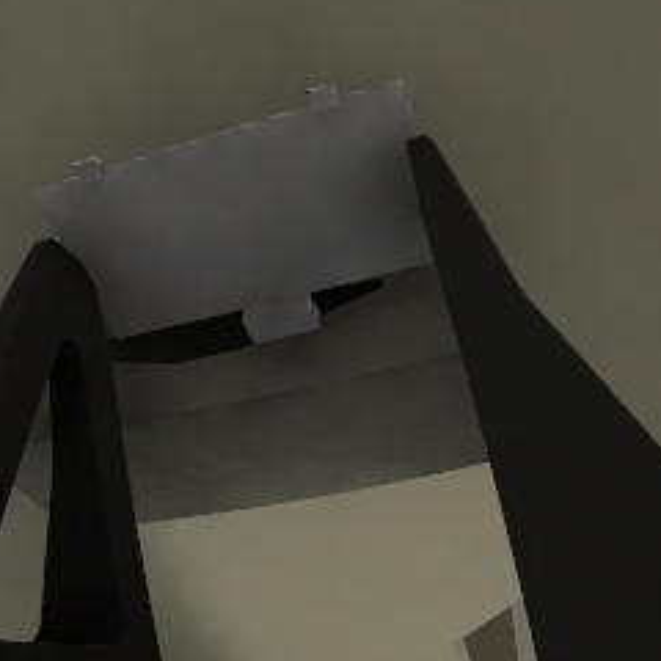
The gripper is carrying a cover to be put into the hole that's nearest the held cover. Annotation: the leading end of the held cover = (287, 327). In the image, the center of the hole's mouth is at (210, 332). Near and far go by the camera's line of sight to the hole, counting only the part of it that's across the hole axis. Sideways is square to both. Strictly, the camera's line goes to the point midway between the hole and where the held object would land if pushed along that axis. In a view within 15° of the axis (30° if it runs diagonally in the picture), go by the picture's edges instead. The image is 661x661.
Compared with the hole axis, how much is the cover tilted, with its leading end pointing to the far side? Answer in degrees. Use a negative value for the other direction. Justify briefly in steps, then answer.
Leading end at (287, 327)
30 mm back along its center line: (219, 177)
If it were straight, that would be at (217, 198)
The difference has a component of 20.3 px to the far side
At about 4.19 px/mm, that's 20.3 / 4.19 = 4.8 mm
Its tail end leans asin(4.8 / 30) = 9° that way, so its leading end points to the near side
Answer: -9
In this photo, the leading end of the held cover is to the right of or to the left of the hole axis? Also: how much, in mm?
11.7 mm right
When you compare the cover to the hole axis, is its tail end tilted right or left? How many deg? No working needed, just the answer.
4 degrees right
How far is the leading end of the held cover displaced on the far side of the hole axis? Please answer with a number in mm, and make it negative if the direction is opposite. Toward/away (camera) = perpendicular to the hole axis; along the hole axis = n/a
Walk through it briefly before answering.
Leading end at (287, 327), hole at (210, 332)
Gap along the axis ≈ 4.4 mm
Pushed straight in, it lands at (295, 342)
Its miss has a component of 52.9 px to the near side
Scale that way ≈ 4.2 px/mm
Offset = 52.9 / 4.2 = 12.6 mm
Answer: -12.6
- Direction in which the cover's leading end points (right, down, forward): [0.34, 0.80, 0.49]
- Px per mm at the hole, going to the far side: 4.0
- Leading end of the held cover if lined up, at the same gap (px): (200, 317)
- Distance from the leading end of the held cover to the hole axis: 17.2 mm
